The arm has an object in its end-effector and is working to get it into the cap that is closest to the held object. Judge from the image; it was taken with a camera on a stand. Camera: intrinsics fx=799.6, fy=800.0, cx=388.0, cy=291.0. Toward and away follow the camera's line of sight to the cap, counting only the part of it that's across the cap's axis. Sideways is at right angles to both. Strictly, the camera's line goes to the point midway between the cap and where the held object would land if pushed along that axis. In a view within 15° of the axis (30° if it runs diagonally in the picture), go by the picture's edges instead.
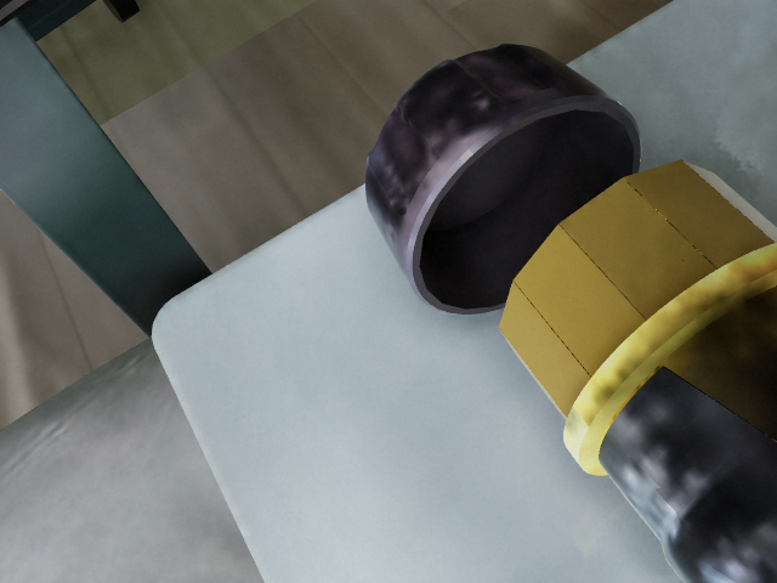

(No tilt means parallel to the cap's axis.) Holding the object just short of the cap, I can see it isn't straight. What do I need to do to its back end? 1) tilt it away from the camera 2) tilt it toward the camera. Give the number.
2
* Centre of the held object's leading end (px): (610, 267)
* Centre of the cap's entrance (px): (529, 218)
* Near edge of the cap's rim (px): (474, 160)
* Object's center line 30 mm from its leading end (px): (730, 396)
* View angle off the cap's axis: 56°
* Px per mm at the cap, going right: 5.4
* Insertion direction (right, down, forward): [-0.45, -0.67, 0.59]
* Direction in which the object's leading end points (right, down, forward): [-0.46, -0.69, 0.56]
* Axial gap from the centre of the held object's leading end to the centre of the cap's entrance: 18.5 mm
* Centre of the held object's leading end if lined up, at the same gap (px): (587, 283)
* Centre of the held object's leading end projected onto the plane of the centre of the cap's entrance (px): (550, 203)
